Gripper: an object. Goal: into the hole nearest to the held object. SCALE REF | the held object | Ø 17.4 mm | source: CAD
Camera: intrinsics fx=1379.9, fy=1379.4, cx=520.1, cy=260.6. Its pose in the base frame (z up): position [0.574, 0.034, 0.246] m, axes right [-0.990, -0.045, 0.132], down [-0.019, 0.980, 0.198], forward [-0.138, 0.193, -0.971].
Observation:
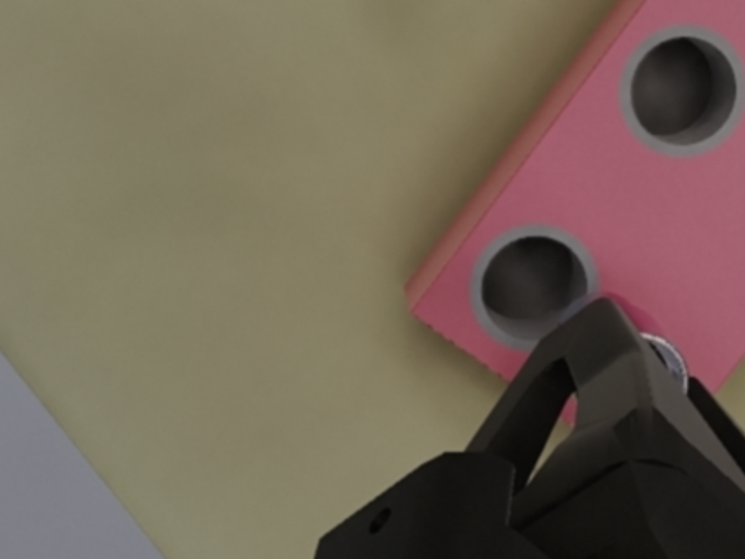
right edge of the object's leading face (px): (640, 329)

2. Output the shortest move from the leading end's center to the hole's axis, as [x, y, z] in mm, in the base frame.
[10.2, -5.8, 0.0]
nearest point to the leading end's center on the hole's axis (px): (539, 296)

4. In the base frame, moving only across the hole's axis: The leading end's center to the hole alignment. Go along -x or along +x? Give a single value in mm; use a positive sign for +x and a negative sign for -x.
10.2
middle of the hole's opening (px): (534, 288)
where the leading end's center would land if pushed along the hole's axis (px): (592, 322)

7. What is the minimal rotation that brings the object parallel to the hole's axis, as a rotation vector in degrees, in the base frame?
[5, 2, 0]
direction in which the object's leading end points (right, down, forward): [-0.15, -0.29, 0.95]
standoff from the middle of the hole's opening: 6.0 mm

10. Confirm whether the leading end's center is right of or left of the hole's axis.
right
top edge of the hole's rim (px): (534, 235)
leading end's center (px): (598, 331)

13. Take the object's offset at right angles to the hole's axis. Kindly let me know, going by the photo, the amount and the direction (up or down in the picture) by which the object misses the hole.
Down, 6.3 mm

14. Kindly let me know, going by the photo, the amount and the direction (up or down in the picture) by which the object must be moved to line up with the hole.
Up, 6.3 mm
